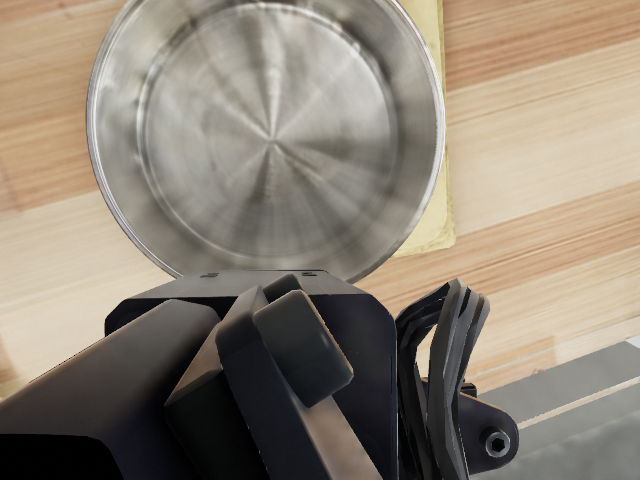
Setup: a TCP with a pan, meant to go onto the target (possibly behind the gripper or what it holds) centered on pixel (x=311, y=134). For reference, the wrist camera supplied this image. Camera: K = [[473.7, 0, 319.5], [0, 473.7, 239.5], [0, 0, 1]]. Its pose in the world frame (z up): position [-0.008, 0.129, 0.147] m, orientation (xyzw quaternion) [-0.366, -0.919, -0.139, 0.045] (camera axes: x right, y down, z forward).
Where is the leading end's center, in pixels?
(272,138)
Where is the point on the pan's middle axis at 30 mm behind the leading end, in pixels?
(271,132)
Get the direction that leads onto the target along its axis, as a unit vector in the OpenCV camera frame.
[-0.18, -0.22, 0.96]
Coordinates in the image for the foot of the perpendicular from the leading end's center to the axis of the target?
(318,134)
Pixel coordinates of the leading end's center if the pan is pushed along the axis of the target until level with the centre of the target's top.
(269,138)
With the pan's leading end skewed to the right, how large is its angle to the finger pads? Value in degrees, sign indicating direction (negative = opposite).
1
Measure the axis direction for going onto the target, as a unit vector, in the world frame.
[0.00, 0.00, -1.00]
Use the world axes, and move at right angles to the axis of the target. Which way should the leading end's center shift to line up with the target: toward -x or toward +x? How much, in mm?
-x, 13 mm
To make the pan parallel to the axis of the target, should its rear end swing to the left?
No
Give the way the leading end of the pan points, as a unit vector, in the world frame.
[-0.02, 0.12, -0.99]
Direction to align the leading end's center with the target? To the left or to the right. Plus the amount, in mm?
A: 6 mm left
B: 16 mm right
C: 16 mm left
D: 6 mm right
B
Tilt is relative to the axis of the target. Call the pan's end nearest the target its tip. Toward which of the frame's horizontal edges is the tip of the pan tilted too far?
Toward the bottom edge
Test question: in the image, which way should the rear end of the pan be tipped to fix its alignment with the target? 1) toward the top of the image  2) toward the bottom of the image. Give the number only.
2
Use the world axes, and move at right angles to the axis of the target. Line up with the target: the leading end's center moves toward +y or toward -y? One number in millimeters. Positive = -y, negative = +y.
-10
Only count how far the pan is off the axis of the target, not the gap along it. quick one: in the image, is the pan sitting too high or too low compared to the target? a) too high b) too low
b
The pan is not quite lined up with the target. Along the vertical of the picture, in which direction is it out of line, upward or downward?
Downward
